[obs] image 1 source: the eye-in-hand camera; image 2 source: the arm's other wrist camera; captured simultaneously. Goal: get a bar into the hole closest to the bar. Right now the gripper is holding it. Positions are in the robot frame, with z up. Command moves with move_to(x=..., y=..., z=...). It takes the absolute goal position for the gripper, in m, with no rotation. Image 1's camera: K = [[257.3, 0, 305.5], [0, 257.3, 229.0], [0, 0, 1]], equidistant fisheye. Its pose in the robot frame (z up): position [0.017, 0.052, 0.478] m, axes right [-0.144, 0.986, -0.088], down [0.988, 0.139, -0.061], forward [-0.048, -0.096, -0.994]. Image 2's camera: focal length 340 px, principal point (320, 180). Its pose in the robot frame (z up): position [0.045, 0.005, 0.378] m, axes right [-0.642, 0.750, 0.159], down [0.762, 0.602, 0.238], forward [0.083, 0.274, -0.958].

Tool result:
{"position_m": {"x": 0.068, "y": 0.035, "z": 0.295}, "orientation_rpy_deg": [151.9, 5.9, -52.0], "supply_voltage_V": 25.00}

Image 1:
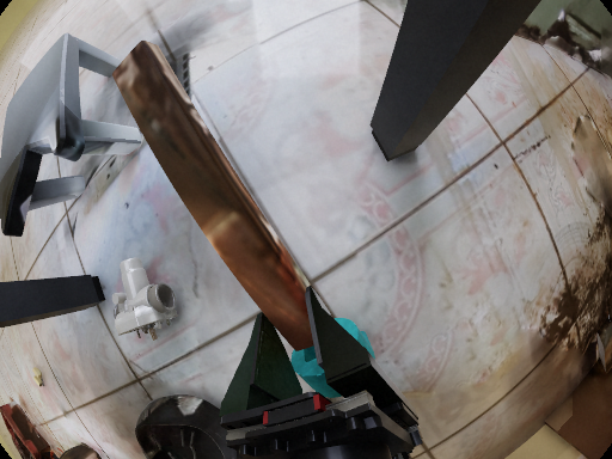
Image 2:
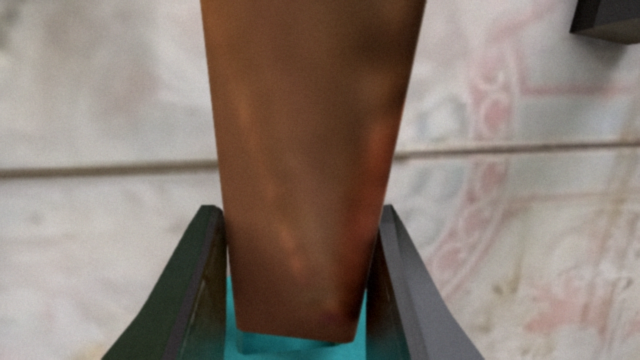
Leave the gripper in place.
move_to(x=0.068, y=0.035, z=0.295)
